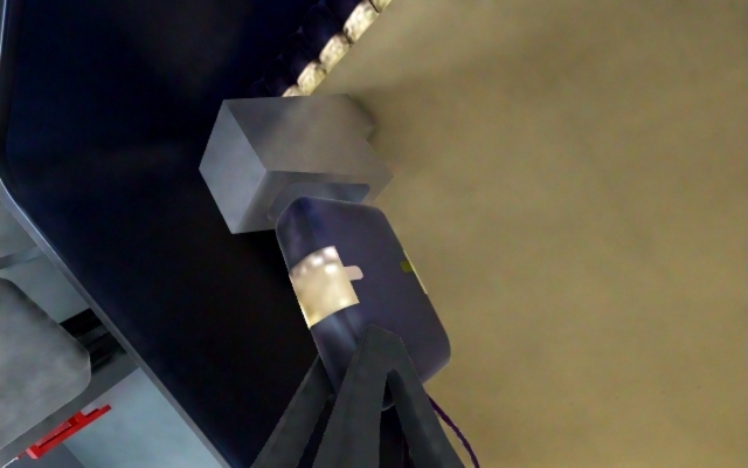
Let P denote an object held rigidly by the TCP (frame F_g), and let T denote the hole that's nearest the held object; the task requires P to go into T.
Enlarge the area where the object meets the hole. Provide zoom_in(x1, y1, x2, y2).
zoom_in(190, 110, 450, 370)
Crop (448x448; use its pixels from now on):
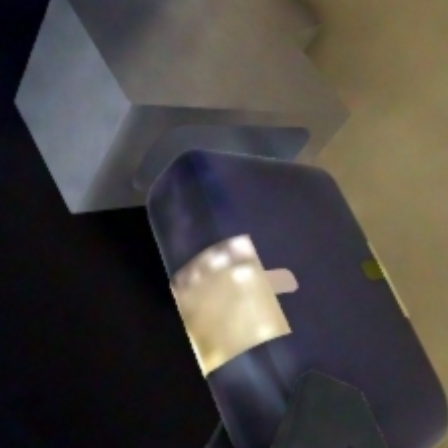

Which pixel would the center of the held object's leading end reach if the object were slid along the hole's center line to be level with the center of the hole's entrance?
[223, 144]

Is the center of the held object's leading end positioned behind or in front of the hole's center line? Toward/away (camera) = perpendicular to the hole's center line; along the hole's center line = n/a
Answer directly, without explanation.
In front

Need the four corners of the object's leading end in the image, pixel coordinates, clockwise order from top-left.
[185, 140], [314, 160], [280, 191], [149, 180]

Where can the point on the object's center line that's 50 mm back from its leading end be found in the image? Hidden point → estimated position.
[313, 332]

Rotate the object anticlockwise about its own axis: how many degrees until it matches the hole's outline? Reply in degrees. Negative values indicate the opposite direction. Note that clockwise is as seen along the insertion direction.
5

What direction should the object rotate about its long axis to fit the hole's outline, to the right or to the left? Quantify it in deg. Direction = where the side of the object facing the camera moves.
Left, 5°

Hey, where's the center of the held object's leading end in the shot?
[240, 169]

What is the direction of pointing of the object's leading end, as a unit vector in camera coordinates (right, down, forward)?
[-0.41, -0.84, 0.35]

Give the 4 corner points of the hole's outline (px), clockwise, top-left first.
[163, 123], [319, 127], [277, 179], [122, 193]

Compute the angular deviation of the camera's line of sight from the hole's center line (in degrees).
61°

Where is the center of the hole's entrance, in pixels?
[231, 157]

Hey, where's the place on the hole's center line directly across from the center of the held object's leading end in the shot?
[246, 181]

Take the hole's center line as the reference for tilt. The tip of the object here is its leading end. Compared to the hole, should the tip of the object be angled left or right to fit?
Left.

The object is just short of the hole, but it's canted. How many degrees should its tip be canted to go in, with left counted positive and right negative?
+8°

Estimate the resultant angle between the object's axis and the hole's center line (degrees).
8°
